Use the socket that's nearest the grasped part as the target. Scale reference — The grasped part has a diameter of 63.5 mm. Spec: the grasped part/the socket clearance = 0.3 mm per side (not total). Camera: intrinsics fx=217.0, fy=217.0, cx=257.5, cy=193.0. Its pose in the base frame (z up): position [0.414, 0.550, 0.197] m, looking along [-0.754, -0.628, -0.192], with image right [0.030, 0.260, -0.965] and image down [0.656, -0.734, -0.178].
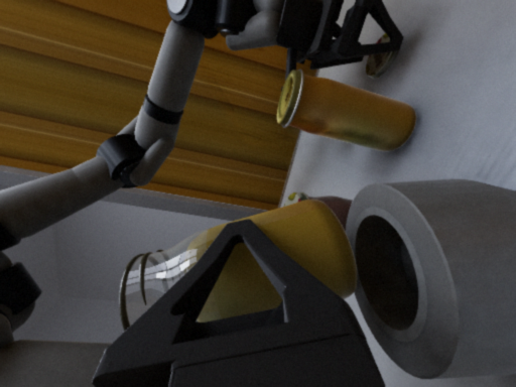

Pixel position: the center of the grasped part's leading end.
(333, 243)
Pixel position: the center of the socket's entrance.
(379, 268)
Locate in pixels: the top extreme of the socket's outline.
(368, 216)
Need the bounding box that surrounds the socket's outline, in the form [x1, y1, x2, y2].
[355, 215, 418, 330]
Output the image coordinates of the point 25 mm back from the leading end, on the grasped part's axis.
(296, 254)
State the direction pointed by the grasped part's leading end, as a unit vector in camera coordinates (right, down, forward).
[0.96, -0.27, 0.05]
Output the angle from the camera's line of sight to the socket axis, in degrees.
63
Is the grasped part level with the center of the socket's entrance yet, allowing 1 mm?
No
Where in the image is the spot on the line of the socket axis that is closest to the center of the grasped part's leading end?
(340, 270)
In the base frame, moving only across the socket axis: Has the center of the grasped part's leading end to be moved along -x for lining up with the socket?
No
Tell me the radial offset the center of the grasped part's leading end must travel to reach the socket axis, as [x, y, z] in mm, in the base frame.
[16.0, -5.1, -1.8]
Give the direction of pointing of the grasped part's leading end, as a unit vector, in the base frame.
[-0.19, 0.41, -0.89]
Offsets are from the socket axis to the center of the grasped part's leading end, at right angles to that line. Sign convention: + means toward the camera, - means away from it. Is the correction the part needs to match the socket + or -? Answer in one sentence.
The correction is +.
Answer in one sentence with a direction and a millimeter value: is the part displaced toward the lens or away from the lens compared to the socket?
It is displaced 3.8 mm away from the lens.
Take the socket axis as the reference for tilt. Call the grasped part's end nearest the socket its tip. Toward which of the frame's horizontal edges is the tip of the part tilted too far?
Toward the top edge
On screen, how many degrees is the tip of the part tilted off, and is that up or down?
12°, up
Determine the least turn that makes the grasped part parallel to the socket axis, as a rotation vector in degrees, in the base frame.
[-7, -10, -3]
